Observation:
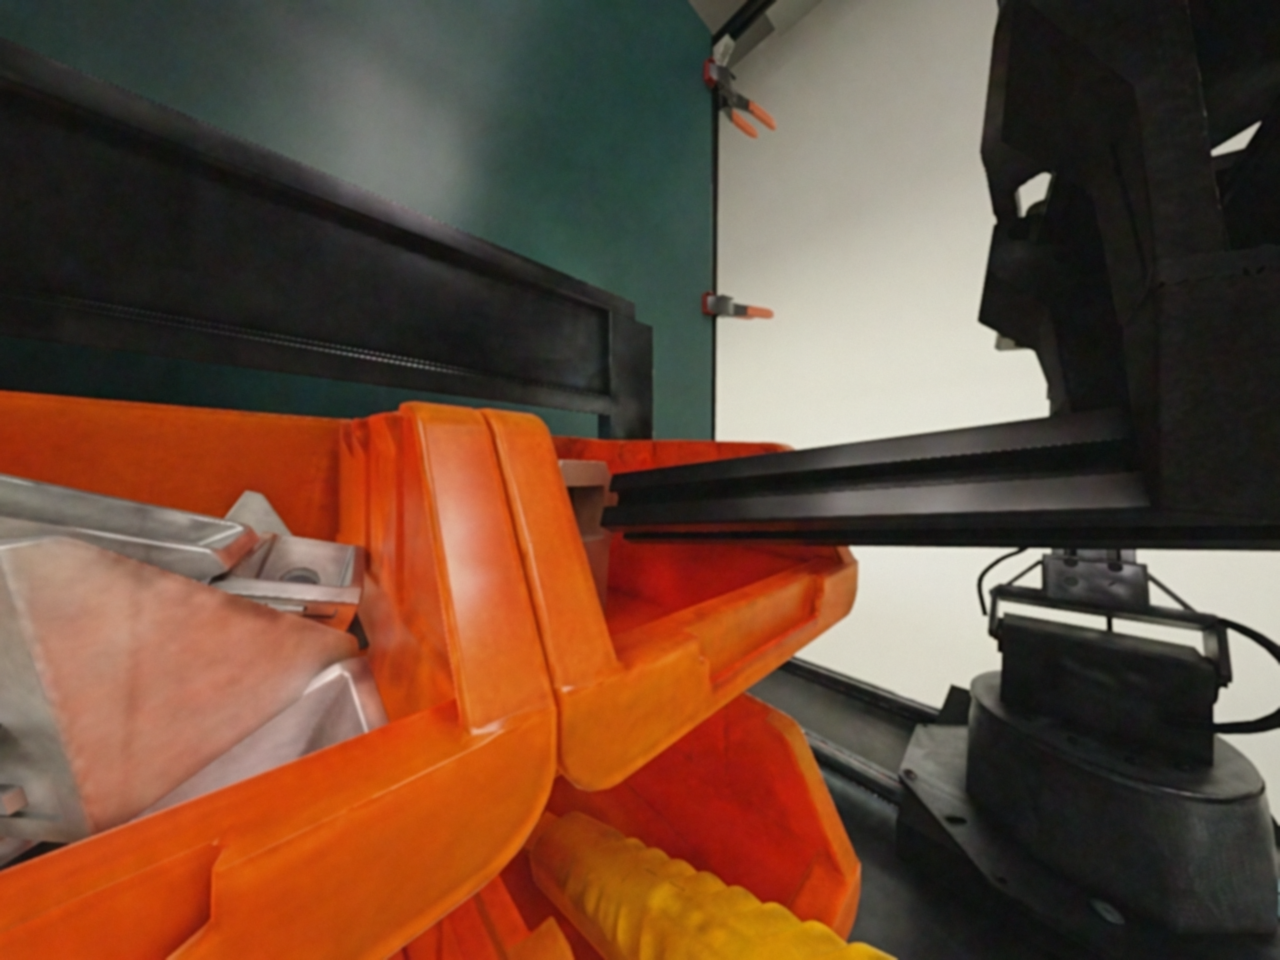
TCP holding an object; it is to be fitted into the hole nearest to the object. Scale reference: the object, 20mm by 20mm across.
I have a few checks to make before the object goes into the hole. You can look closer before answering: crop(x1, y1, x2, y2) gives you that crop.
crop(500, 410, 840, 750)
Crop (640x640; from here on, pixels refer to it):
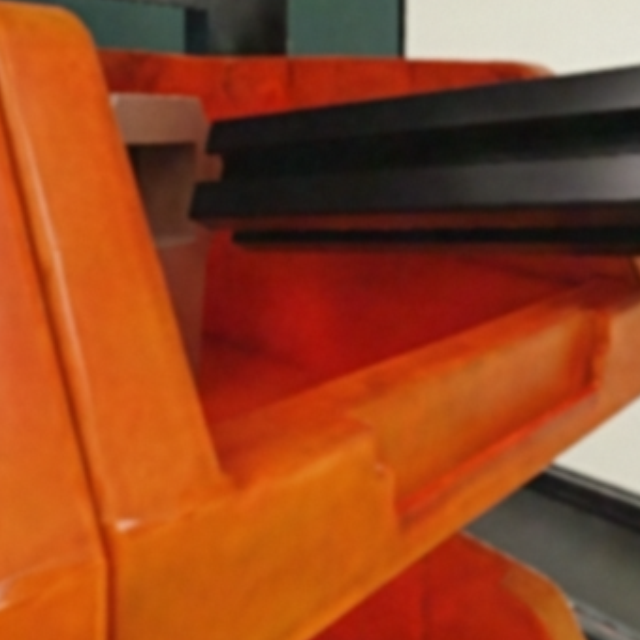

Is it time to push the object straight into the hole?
No. Tilt the object's tail end 6 degrees down in the image, pivoting on its leading end. Roll it 27 degrees counterclockwise, as seen from its tail end. Shift the object 2.8 mm down in the image and 4.0 mm towards the camera. Then slide it straight in.

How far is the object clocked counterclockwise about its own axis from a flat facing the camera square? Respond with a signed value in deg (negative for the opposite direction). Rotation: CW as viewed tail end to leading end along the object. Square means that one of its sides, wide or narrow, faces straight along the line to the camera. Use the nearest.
-25
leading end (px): [232, 187]
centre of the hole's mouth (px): [160, 195]
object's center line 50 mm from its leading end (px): [488, 172]
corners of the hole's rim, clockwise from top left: [120, 143], [196, 141], [196, 241], [120, 255]
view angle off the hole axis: 45 degrees
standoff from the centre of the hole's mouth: 14.8 mm
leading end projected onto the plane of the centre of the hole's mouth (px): [176, 182]
